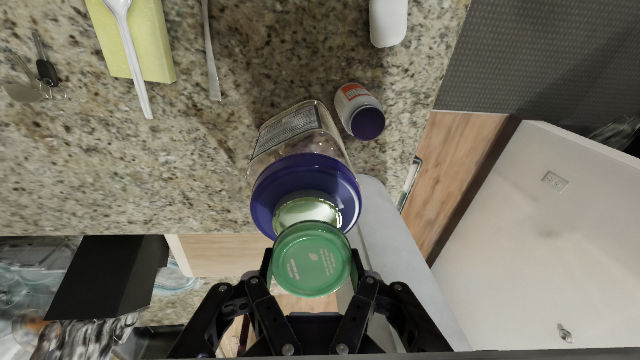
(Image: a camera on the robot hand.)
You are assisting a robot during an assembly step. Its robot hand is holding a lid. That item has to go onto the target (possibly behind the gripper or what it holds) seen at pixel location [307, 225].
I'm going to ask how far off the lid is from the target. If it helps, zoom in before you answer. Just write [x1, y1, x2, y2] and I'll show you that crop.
[220, 170, 370, 320]
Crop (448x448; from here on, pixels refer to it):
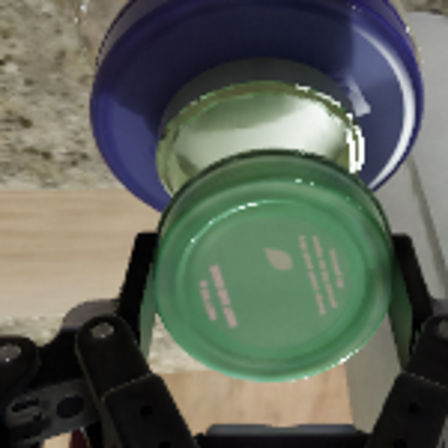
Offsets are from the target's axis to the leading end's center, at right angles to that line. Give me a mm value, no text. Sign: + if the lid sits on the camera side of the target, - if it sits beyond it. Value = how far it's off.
-12.2
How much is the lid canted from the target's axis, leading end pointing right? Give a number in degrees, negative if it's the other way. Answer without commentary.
2
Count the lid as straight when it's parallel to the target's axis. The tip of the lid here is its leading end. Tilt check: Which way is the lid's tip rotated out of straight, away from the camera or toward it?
The tip is rotated 19° away from the camera.
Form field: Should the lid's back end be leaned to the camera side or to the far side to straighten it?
The back end should be leaned 19° to the far side.
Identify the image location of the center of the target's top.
(261, 164)
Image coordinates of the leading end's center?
(273, 255)
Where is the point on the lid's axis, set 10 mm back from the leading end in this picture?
(274, 275)
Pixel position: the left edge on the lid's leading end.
(153, 263)
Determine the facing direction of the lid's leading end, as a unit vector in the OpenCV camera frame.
[-0.05, -0.28, 0.96]
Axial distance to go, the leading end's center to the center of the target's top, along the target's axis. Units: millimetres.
25.8 mm
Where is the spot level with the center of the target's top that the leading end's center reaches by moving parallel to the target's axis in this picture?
(269, 189)
